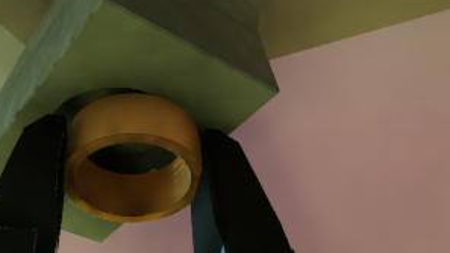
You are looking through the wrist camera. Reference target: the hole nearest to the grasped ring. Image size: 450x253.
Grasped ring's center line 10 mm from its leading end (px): [132, 167]
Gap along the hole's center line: 1.9 mm
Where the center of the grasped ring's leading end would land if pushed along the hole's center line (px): [132, 135]
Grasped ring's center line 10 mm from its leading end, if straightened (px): [132, 168]
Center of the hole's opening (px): [115, 135]
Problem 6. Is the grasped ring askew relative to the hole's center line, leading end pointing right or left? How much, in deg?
0.2° right
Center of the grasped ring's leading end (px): [132, 140]
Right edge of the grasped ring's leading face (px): [197, 140]
